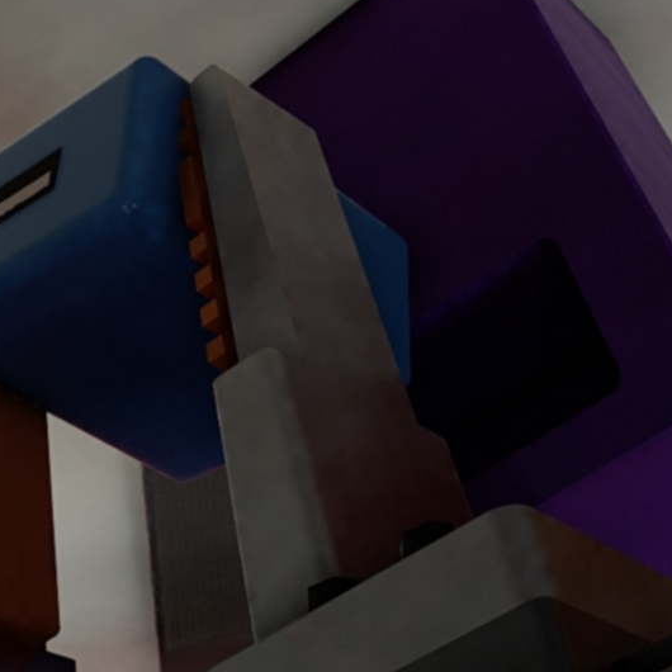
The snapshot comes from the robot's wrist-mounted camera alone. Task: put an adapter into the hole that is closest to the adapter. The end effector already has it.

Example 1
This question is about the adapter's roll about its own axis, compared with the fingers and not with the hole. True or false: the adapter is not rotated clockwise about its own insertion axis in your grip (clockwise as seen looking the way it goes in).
False
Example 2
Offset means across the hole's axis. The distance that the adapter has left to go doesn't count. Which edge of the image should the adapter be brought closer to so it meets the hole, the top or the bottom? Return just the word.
top
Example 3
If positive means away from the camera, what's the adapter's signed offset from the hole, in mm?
+11.2 mm
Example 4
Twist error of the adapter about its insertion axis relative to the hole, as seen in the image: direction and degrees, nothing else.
clockwise 14°
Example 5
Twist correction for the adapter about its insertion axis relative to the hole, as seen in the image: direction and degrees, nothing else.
counterclockwise 14°
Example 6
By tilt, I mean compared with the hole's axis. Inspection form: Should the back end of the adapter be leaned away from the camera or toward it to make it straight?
The back end should be leaned 8° toward the camera.
